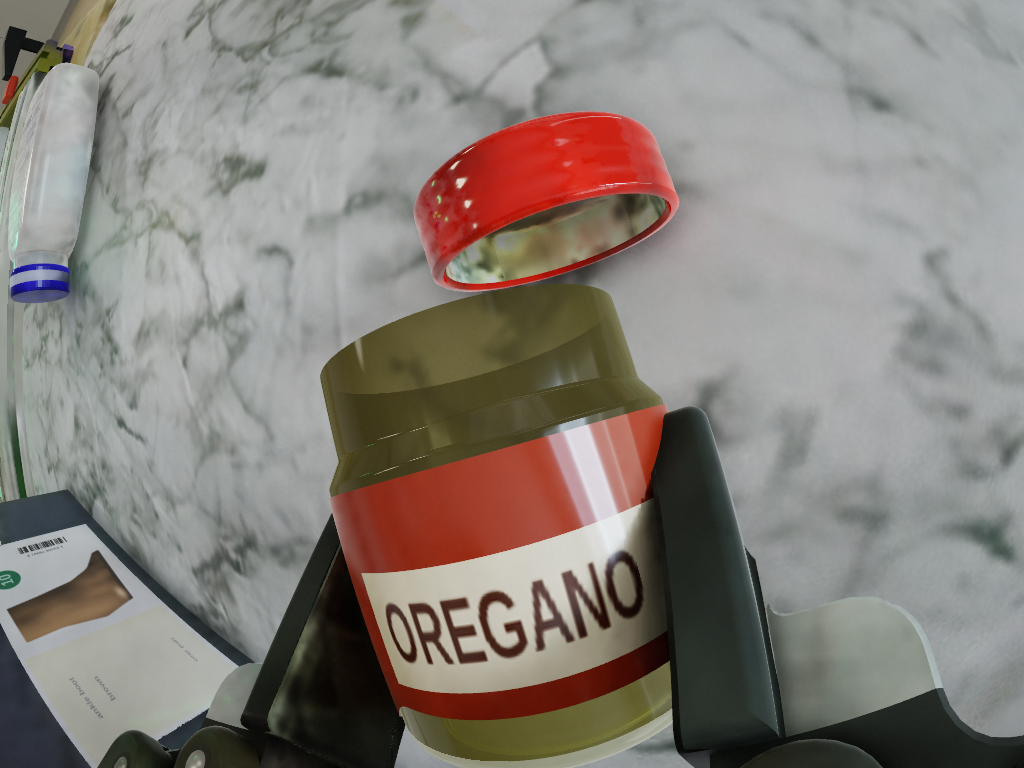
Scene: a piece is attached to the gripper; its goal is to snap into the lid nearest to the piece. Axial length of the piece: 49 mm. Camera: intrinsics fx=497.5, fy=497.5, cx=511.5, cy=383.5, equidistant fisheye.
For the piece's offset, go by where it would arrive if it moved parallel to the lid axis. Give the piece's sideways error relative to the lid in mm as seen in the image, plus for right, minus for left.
-17.4 mm

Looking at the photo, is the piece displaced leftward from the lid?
Yes

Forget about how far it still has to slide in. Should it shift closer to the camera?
No

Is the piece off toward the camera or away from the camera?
toward the camera

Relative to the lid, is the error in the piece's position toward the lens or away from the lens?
Toward the lens

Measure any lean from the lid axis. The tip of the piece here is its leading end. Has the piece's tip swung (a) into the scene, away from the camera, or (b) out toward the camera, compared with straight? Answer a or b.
a
